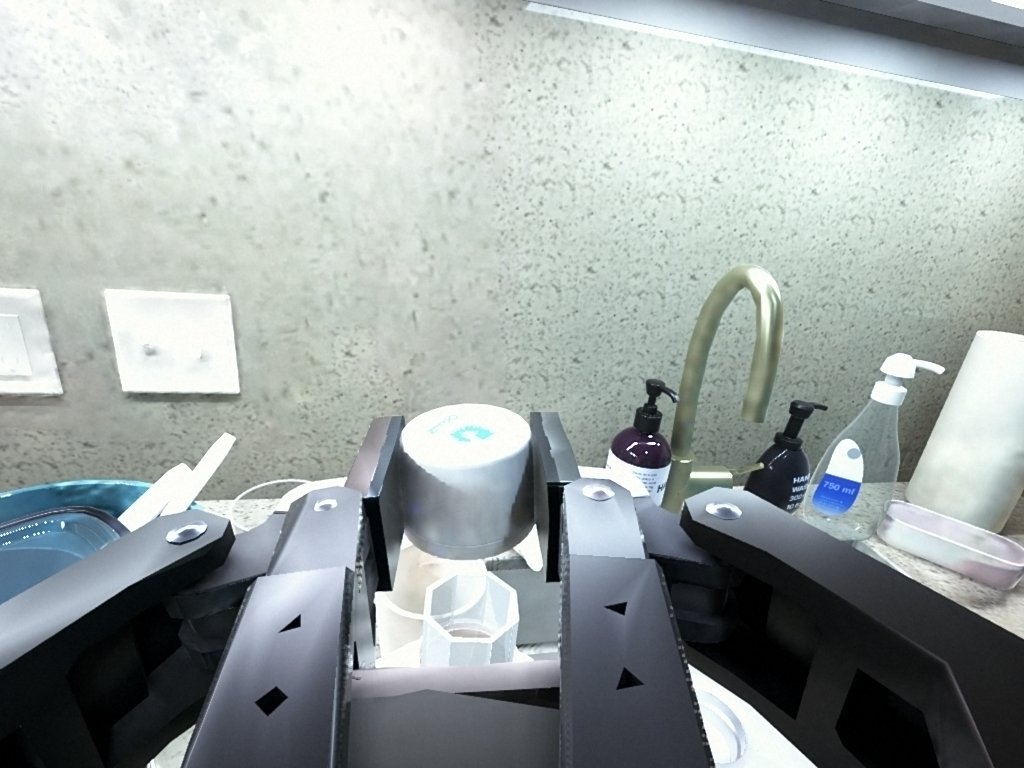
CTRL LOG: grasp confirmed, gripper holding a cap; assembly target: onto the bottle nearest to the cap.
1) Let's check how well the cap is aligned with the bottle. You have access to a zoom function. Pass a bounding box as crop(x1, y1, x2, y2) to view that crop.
crop(320, 388, 700, 768)
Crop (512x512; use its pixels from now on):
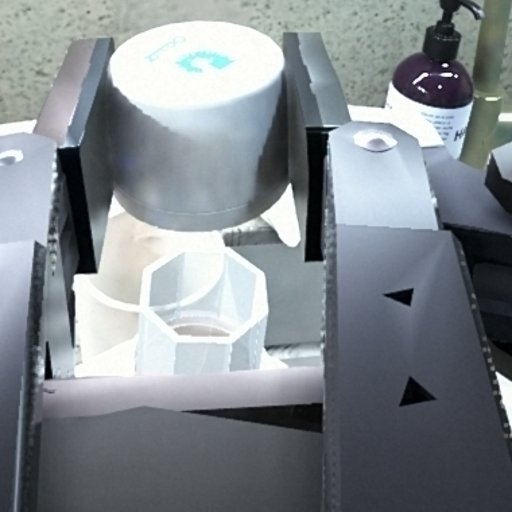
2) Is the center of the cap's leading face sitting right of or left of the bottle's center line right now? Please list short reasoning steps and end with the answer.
Lower end at (202, 170), bottle at (204, 291)
Gap along the axis ≈ 32.3 mm
Pushed straight on, it lands at (190, 306)
Its miss has a component of 13.0 px left
Scale that way ≈ 4.98 px/mm
Offset = 13.0 / 4.98 = 2.6 mm
Final answer: Left
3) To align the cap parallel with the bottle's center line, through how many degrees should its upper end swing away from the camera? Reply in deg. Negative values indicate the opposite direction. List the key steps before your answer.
If it were straight, the cap would be seen about 54° from end-on
It's seen about 53° from end-on
Its upper end leans 54 - 53 = 1° closer to the camera, so its lower end points farther from the camera
Final answer: 1
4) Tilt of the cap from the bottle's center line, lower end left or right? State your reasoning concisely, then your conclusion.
Lower end at (202, 170)
20 mm back along its center line: (197, 73)
If it were straight, that would be at (210, 72)
The difference has a component of 13.1 px left
At about 5.89 px/mm, that's 13.1 / 5.89 = 2.2 mm
Its upper end leans asin(2.2 / 20) = 6° that way, so its lower end points right
Final answer: Right
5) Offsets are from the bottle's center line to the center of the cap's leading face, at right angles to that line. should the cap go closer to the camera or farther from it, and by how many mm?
farther from the camera, 4.2 mm
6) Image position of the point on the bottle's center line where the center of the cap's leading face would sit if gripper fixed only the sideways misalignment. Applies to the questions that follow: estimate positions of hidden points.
(217, 158)
